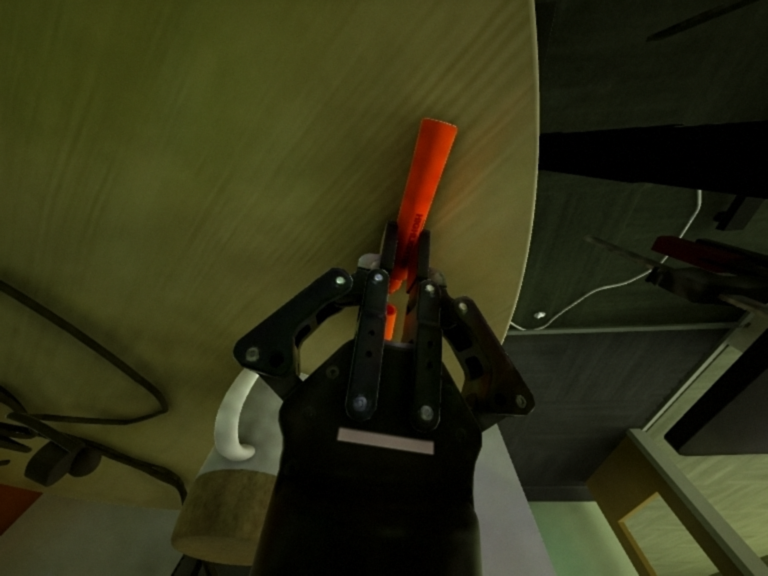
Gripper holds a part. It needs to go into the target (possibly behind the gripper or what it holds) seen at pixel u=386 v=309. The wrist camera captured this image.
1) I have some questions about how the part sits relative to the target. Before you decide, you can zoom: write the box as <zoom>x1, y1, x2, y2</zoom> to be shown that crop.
<zoom>330, 230, 430, 330</zoom>
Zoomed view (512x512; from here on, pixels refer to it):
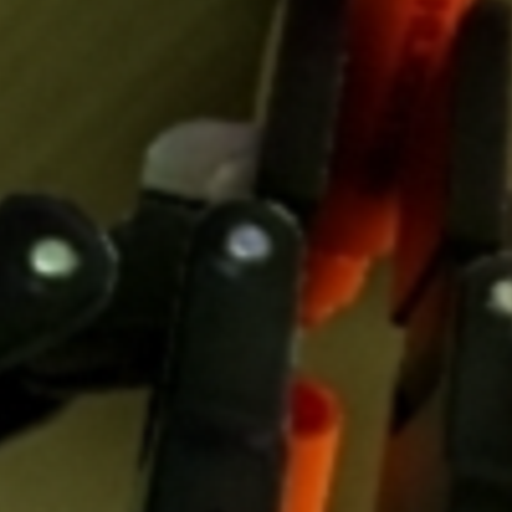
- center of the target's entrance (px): (288, 407)
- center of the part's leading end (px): (300, 333)
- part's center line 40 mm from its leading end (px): (376, 79)
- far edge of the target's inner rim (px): (292, 383)
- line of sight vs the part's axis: 56°
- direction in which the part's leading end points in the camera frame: [-0.23, 0.81, 0.53]
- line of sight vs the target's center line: 54°
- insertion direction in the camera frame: [-0.12, 0.85, 0.52]
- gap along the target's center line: 14.5 mm
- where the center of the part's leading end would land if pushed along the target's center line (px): (288, 413)

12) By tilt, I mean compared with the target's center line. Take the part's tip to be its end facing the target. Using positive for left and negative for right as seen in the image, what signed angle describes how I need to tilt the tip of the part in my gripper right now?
-7°

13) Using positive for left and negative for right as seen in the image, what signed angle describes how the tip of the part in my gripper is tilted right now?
7°
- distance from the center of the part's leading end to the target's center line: 1.6 mm
